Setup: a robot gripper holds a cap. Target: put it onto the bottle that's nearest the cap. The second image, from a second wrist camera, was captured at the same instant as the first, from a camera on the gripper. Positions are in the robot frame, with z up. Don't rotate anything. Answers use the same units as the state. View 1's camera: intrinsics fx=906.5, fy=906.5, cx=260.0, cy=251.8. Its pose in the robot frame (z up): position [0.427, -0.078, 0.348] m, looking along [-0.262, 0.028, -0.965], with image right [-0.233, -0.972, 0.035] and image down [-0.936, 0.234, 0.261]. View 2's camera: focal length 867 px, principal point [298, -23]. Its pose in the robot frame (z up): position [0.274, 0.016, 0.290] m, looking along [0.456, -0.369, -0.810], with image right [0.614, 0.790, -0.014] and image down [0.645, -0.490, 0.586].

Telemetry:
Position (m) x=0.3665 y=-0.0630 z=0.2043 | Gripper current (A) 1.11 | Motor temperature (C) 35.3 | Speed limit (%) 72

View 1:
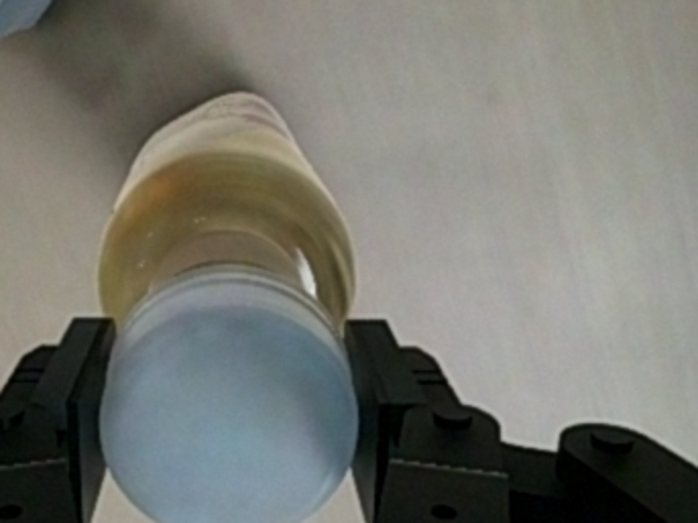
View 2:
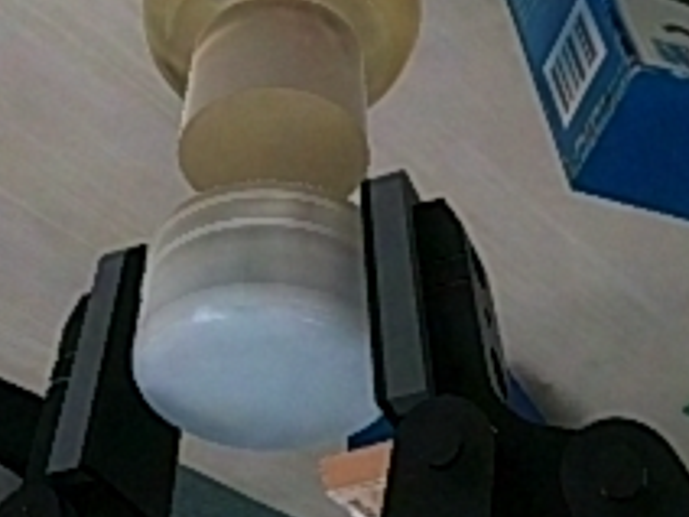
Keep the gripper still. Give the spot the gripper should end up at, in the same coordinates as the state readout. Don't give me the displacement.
x=0.3665 y=-0.0630 z=0.2043
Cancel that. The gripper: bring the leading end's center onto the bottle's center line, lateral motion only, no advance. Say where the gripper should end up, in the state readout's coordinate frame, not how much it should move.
x=0.3643 y=-0.0621 z=0.2043
